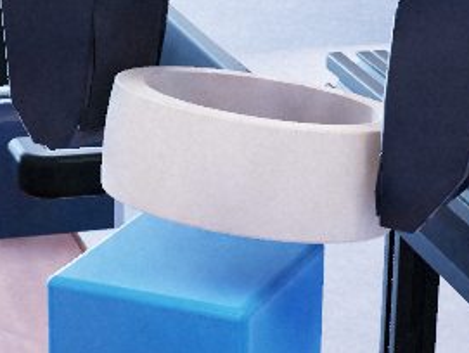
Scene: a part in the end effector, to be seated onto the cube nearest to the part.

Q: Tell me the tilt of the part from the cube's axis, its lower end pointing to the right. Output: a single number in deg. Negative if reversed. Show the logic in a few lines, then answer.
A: Lower end at (247,204)
10 mm back along its center line: (257,132)
If it were straight, that would be at (248,133)
The difference has a component of 9.4 px to the right
At about 7.43 px/mm, that's 9.4 / 7.43 = 1.3 mm
Its rear end leans asin(1.3 / 10) = 7° that way, so its lower end points to the left
Answer: -7

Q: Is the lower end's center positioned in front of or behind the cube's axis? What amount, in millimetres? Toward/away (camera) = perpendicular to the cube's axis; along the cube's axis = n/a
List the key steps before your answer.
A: Lower end at (247,204), cube at (190,255)
Gap along the axis ≈ 6.7 mm
Pushed straight on, it lands at (246,250)
Its miss has a component of 6.2 px away from the viewer
Scale that way ≈ 2.6 px/mm
Offset = 6.2 / 2.6 = 2.4 mm
Answer: 2.4 mm behind

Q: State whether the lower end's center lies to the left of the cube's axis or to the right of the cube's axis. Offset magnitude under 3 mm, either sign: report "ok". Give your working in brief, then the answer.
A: Lower end at (247,204), cube at (190,255)
Gap along the axis ≈ 6.7 mm
Pushed straight on, it lands at (246,250)
Its miss has a component of 55.8 px to the right
Scale that way ≈ 7.32 px/mm
Offset = 55.8 / 7.32 = 7.6 mm
Answer: right

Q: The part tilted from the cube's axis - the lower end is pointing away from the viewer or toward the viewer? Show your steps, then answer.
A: Lower end at (247,204)
10 mm back along its center line: (257,132)
If it were straight, that would be at (248,133)
The difference has a component of 2.8 px away from the viewer
At about 2.19 px/mm, that's 2.8 / 2.19 = 1.3 mm
Its rear end leans asin(1.3 / 10) = 7° that way, so its lower end points toward the viewer
Answer: toward
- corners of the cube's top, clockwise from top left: (41,276), (142,206), (328,236), (244,312)
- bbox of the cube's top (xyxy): [41, 206, 328, 312]
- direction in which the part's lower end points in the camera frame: [-0.15, 0.96, 0.23]
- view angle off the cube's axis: 69°
